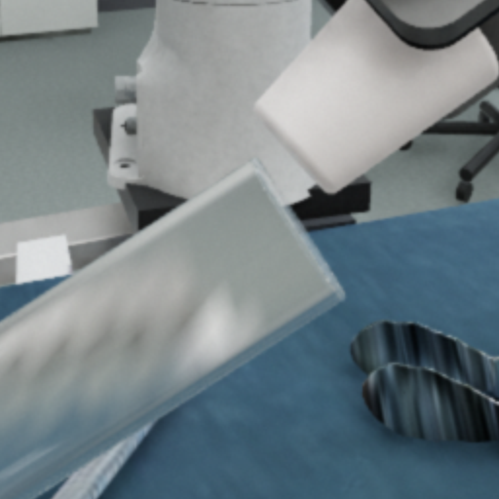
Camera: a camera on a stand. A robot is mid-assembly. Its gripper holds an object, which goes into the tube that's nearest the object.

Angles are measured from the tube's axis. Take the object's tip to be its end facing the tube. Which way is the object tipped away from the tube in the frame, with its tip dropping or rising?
dropping
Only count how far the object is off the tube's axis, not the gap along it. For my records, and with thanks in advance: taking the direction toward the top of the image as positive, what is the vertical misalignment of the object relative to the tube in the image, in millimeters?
+8 mm
